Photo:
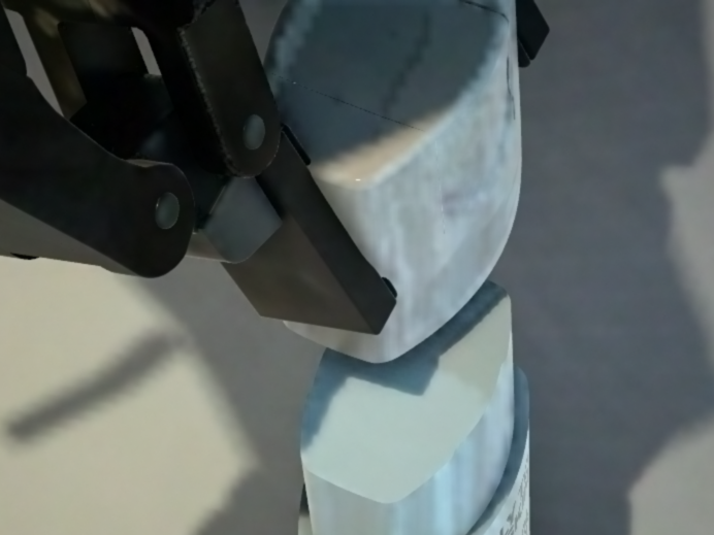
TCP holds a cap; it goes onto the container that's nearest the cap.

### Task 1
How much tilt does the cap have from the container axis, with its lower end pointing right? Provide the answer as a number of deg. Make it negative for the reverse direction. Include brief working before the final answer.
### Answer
Lower end at [401, 228]
30 mm back along its center line: [388, 109]
If it were straight, that would be at [390, 111]
The difference has a component of 2.3 px left
At about 7.35 px/mm, that's 2.3 / 7.35 = 0.3 mm
Its rear end leans asin(0.3 / 30) = 1° that way, so its lower end points right
=> 1

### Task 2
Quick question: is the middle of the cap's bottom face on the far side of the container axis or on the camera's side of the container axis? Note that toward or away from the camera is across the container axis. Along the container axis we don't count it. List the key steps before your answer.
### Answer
Lower end at [401, 228], container at [406, 376]
Gap along the axis ≈ 6.6 mm
Pushed straight on, it lands at [403, 252]
Its miss has a component of 123.3 px away from the camera
Scale that way ≈ 5.93 px/mm
Offset = 123.3 / 5.93 = 20.8 mm
=> far side

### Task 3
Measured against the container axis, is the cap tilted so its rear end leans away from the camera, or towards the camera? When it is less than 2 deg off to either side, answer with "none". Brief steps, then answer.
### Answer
If it were straight, the cap would be seen about 32° from end-on
It's seen about 33° from end-on
Its rear end leans 33 - 32 = 1° away from the camera, so its lower end points towards the camera
=> none
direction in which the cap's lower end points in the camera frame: [0.09, 0.50, 0.86]
